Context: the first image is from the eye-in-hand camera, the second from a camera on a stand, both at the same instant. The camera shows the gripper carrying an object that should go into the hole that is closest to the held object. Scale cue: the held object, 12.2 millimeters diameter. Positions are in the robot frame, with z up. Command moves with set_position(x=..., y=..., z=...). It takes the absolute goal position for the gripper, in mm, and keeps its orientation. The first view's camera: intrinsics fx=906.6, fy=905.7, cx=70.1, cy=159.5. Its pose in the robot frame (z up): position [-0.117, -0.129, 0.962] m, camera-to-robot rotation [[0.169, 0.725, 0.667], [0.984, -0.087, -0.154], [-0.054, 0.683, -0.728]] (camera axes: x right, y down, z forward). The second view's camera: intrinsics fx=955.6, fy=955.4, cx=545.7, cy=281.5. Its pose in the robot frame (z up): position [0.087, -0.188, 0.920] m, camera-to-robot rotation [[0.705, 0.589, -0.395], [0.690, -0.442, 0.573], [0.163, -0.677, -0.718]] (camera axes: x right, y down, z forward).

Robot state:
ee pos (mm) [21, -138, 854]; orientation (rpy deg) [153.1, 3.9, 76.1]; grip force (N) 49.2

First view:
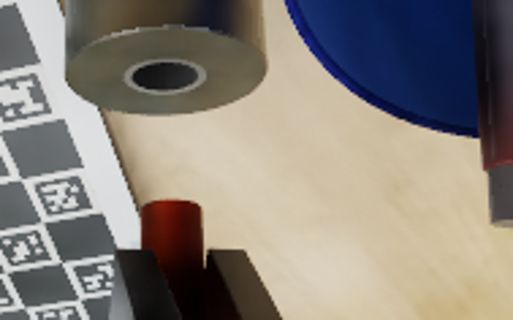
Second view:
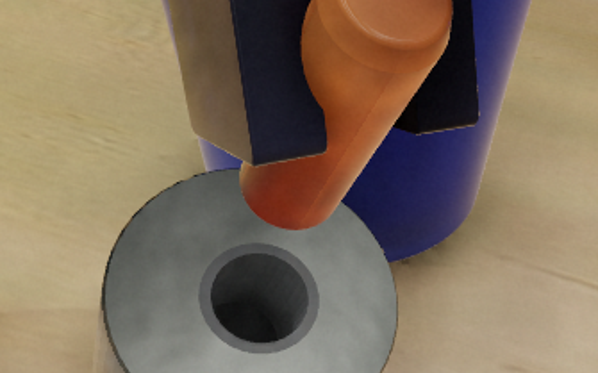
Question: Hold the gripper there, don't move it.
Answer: set_position(x=21, y=-138, z=854)
